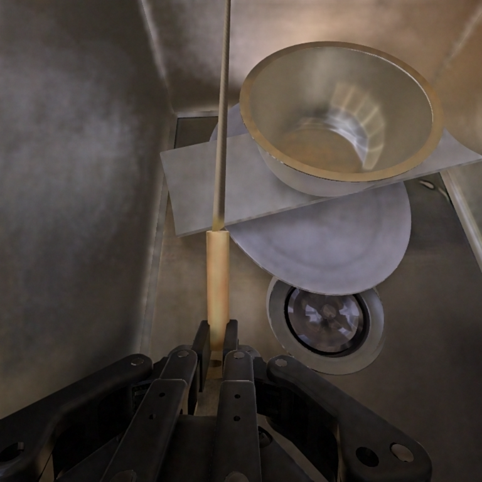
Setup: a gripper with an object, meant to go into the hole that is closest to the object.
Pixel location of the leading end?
[218, 346]

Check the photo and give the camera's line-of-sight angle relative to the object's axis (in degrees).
59 degrees

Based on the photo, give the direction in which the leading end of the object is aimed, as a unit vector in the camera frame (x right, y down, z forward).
[-0.03, 0.99, 0.15]

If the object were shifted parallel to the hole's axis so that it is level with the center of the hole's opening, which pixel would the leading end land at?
[218, 364]

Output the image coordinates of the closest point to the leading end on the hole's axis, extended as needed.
[210, 345]

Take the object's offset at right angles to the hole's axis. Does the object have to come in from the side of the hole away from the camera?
No

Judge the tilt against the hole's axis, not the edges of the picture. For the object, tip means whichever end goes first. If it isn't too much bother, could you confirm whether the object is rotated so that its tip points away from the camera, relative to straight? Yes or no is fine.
Yes

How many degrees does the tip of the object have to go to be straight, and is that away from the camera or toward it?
14°, toward the camera
